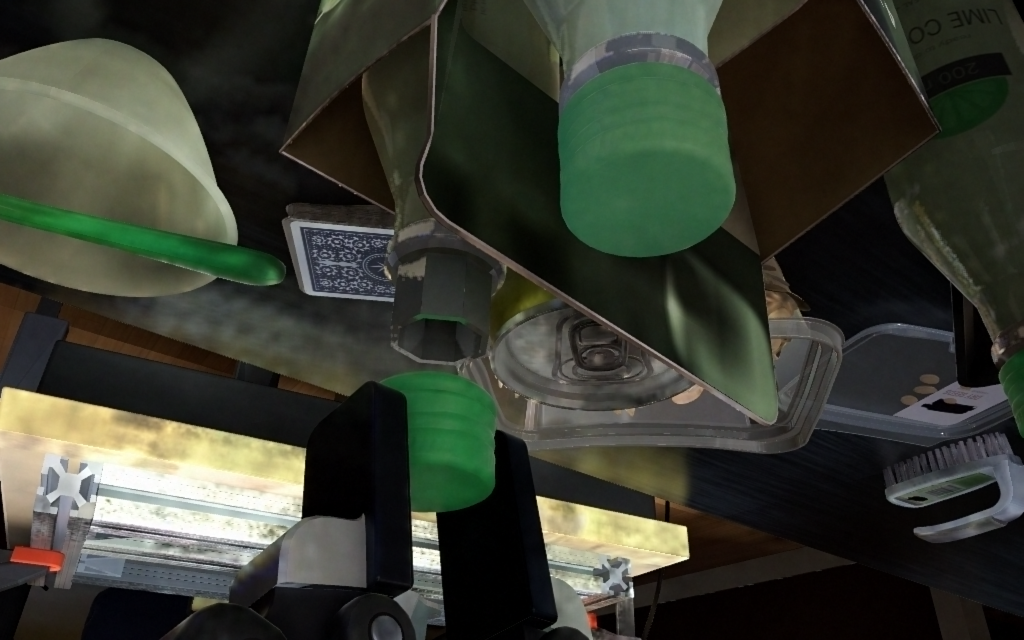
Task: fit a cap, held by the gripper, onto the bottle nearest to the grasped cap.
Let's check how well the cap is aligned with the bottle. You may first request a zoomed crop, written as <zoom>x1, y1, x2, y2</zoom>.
<zoom>310, 270, 570, 530</zoom>
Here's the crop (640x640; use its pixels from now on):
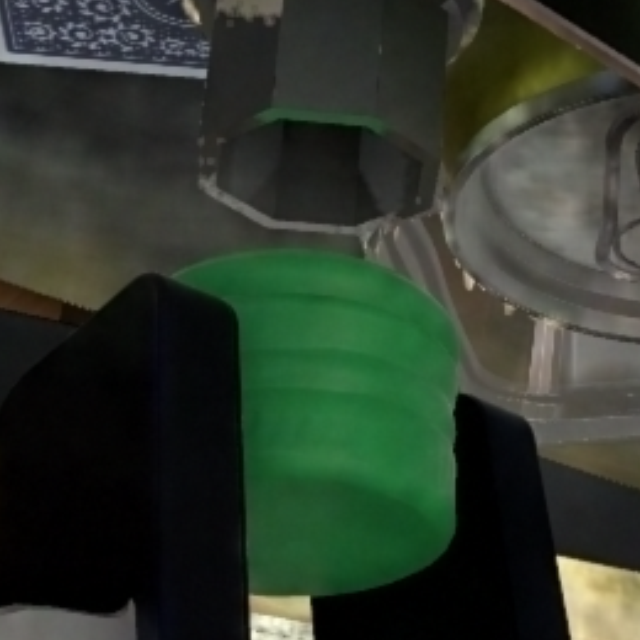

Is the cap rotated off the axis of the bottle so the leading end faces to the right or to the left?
left

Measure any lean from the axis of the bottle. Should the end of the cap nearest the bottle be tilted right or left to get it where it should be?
right

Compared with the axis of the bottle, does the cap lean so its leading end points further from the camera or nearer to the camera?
further

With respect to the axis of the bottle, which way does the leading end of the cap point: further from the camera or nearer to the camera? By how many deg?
further, 3°

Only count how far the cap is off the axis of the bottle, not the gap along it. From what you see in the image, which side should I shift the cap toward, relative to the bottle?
The right

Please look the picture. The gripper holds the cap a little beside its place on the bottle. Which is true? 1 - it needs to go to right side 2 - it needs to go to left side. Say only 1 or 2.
1

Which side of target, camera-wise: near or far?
Far.

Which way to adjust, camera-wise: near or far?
Near.

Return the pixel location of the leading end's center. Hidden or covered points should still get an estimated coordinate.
[294, 321]

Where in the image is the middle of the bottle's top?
[317, 175]

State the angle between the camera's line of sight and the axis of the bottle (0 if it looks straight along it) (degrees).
60°

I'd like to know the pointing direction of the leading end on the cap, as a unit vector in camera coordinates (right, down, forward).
[-0.01, -0.83, 0.56]

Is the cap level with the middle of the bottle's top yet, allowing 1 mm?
no

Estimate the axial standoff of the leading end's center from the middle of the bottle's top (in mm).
12 mm

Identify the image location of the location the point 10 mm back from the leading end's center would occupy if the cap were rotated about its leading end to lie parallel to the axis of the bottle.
[282, 441]

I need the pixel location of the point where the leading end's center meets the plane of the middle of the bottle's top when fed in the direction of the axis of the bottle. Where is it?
[306, 188]
